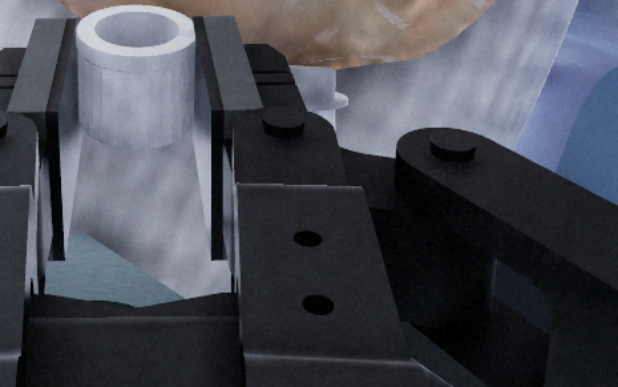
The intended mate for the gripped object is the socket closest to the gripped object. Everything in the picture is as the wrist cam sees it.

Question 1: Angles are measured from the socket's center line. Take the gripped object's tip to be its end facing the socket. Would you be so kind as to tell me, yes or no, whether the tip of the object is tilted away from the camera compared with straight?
Yes
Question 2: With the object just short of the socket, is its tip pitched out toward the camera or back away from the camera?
Back away from the camera
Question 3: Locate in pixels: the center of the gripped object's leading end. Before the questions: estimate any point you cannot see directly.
(136, 121)
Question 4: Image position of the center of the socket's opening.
(92, 322)
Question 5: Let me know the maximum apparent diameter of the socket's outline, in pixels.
121 px
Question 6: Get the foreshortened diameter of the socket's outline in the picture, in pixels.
48 px
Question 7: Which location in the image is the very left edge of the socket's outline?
(31, 322)
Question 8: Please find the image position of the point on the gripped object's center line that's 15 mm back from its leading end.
(136, 37)
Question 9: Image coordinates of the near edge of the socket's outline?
(90, 348)
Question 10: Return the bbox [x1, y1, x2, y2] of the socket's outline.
[31, 300, 152, 348]
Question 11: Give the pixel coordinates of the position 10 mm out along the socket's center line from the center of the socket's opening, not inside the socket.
(92, 261)
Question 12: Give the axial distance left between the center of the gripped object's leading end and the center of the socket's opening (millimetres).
33.3 mm
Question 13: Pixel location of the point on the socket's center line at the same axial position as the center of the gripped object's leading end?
(93, 120)
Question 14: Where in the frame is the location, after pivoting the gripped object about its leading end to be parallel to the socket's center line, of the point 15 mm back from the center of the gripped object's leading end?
(136, 29)
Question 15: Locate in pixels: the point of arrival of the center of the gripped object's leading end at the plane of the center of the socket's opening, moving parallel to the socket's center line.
(135, 323)
